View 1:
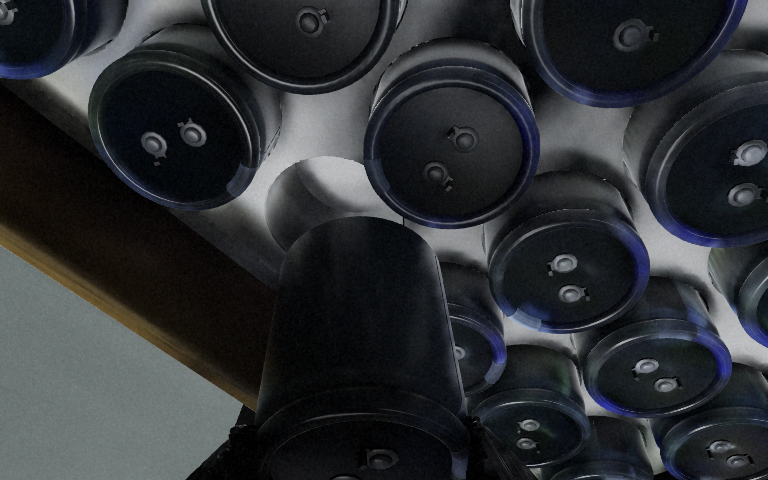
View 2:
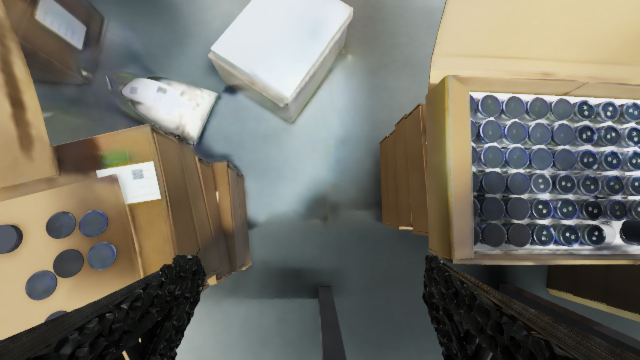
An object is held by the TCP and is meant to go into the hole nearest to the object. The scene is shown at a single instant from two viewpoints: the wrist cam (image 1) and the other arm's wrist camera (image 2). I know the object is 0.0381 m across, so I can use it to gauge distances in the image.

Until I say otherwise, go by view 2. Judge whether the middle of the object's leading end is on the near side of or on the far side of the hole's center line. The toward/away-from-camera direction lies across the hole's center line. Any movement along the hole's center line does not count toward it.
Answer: far side
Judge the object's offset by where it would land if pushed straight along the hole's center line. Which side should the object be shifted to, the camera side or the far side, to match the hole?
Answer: The camera side, 6 mm.
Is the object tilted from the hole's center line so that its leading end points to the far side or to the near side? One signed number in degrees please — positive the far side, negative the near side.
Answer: -6.3
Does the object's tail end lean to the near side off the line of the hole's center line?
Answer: no
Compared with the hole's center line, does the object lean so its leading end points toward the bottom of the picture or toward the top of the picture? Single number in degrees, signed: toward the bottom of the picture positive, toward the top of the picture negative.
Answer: +5.6
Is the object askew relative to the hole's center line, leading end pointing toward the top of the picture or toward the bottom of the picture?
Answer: down
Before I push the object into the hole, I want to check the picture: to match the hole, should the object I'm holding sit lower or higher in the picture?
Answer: lower
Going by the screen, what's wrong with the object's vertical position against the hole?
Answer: It's high
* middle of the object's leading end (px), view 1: (361, 278)
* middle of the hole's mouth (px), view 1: (333, 219)
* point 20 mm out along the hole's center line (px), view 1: (319, 263)
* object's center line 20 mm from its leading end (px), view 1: (361, 341)
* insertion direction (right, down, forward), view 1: [0.10, -0.59, 0.80]
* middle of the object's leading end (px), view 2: (629, 231)
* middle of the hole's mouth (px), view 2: (605, 234)
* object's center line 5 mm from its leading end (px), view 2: (634, 231)
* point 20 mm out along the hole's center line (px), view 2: (621, 236)
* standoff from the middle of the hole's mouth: 26 mm
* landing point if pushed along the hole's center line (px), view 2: (608, 228)
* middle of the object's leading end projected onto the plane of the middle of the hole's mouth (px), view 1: (373, 217)
